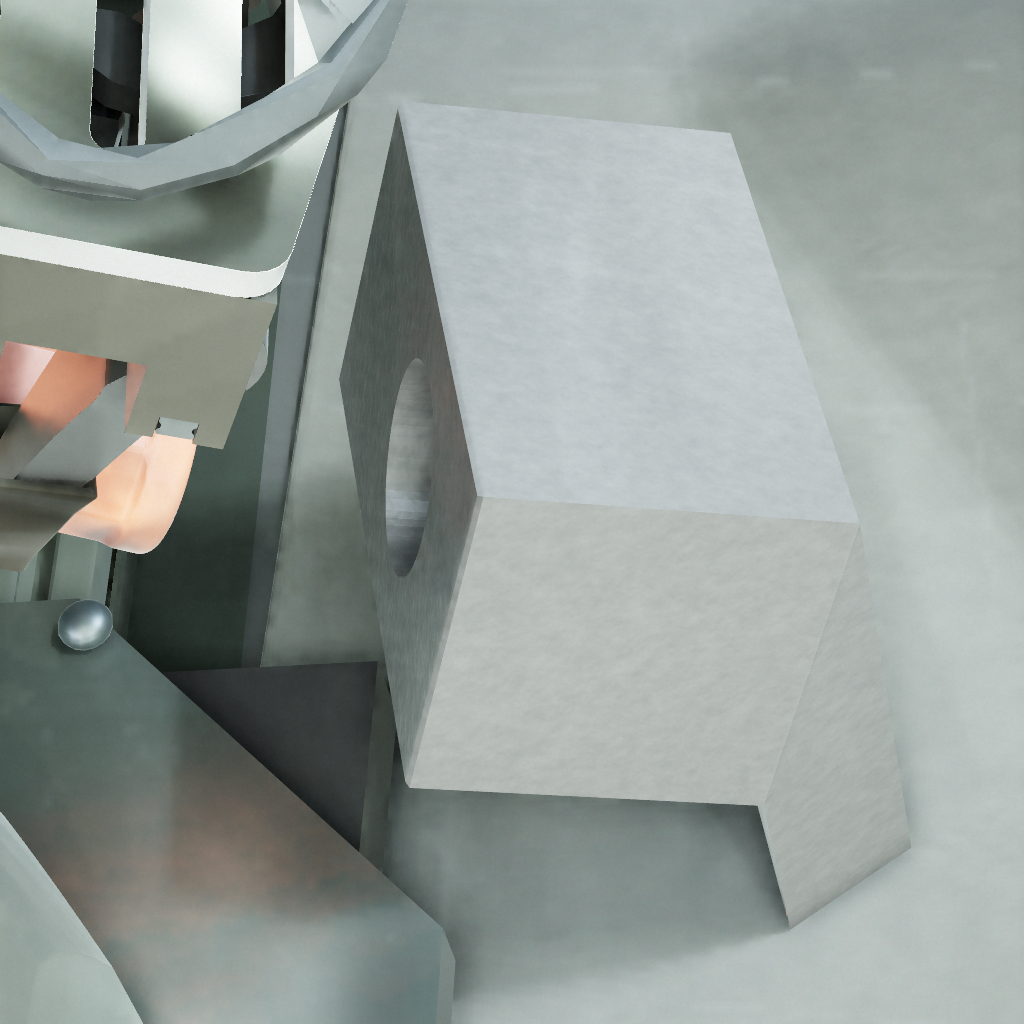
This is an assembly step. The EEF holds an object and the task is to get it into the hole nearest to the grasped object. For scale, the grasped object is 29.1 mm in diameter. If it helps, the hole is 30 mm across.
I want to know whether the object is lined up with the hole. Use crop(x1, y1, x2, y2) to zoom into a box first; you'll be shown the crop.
crop(120, 200, 580, 660)
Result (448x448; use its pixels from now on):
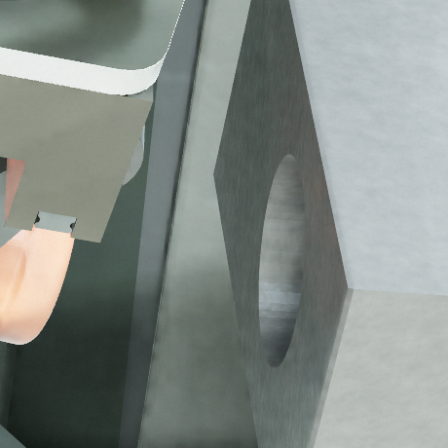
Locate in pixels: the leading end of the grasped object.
[52, 244]
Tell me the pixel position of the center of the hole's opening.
[281, 261]
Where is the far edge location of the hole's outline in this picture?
[260, 259]
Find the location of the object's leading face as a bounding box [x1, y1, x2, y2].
[20, 142, 85, 346]
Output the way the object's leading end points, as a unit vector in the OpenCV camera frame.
[0.93, 0.21, 0.31]
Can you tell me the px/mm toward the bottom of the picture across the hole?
7.2
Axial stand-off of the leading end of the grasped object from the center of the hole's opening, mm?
32.2 mm
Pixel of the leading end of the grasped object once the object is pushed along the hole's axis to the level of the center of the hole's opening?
[281, 260]
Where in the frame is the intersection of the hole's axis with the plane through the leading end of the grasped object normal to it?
[52, 244]
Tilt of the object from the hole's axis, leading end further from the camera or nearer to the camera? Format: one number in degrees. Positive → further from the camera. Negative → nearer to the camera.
5
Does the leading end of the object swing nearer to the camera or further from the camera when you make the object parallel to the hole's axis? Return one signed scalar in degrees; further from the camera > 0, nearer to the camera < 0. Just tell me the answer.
-5
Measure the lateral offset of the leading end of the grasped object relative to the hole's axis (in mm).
0.1
